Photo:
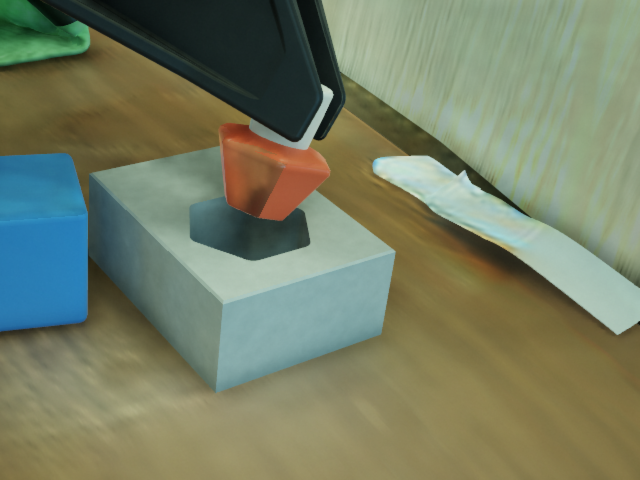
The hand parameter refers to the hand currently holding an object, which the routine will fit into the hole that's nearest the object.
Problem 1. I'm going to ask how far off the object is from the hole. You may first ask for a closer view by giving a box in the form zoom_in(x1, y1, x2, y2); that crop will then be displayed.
zoom_in(140, 90, 360, 310)
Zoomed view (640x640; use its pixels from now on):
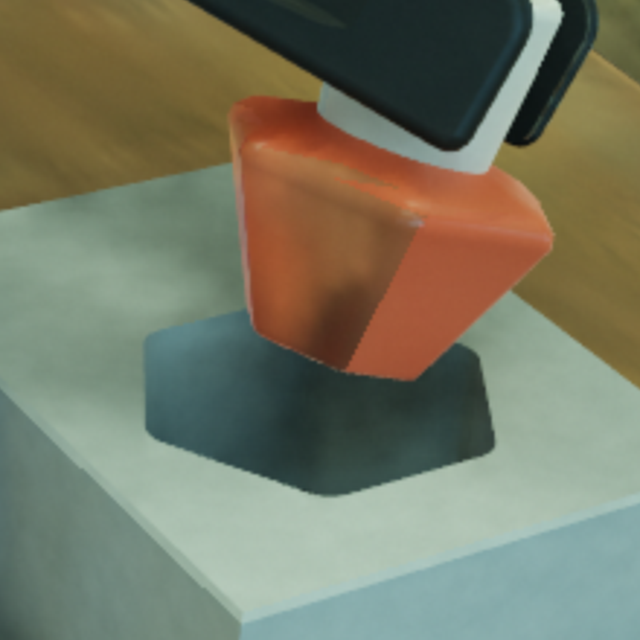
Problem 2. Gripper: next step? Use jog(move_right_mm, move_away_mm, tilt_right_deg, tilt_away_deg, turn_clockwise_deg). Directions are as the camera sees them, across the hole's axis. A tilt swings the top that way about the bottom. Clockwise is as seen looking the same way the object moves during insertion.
jog(-0.6, 0.3, -14, -16, 0)
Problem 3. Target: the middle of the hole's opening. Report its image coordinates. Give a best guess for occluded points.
x=317, y=391
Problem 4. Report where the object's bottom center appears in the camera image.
x=329, y=345
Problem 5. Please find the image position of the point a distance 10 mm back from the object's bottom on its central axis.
x=370, y=230
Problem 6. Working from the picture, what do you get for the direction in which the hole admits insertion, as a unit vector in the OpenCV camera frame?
[-0.11, 0.85, 0.51]
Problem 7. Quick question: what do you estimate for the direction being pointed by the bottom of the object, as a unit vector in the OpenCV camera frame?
[-0.34, 0.91, 0.24]
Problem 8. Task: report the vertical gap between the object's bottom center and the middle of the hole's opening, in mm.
4.6 mm
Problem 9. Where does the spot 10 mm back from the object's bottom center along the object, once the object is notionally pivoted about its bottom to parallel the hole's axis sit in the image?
x=340, y=235
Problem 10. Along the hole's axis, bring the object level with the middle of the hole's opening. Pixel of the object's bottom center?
x=325, y=394
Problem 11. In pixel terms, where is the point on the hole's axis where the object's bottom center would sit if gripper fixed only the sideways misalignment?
x=321, y=342
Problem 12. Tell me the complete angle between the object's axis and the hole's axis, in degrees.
21°
